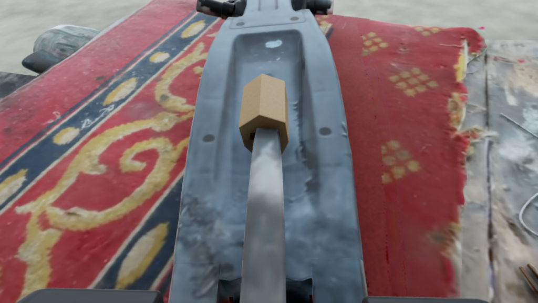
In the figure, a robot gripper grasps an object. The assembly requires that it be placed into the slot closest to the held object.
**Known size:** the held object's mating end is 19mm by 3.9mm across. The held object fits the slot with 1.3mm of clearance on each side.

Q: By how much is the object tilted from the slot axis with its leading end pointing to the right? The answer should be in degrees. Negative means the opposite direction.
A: 0

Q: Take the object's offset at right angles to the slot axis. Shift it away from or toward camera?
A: Away

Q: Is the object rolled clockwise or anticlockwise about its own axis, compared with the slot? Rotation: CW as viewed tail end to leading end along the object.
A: Clockwise

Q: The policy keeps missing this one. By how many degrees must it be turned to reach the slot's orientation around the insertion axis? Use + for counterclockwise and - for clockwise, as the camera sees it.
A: 16°

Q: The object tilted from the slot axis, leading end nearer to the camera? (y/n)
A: Yes

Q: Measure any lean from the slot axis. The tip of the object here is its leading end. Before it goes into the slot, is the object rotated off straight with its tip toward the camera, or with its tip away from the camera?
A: It's rotated with its tip toward the camera.

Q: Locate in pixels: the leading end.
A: x=267, y=129

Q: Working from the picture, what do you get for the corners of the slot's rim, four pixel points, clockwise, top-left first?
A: x=247, y=133, x=279, y=129, x=280, y=136, x=249, y=140

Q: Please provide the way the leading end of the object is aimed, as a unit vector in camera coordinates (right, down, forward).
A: [0.02, -0.78, 0.62]

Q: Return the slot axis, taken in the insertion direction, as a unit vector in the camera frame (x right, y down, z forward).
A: [0.02, -0.72, 0.69]

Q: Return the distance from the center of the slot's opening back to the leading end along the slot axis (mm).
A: 1 mm

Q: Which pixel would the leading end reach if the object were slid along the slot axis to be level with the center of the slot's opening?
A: x=267, y=129
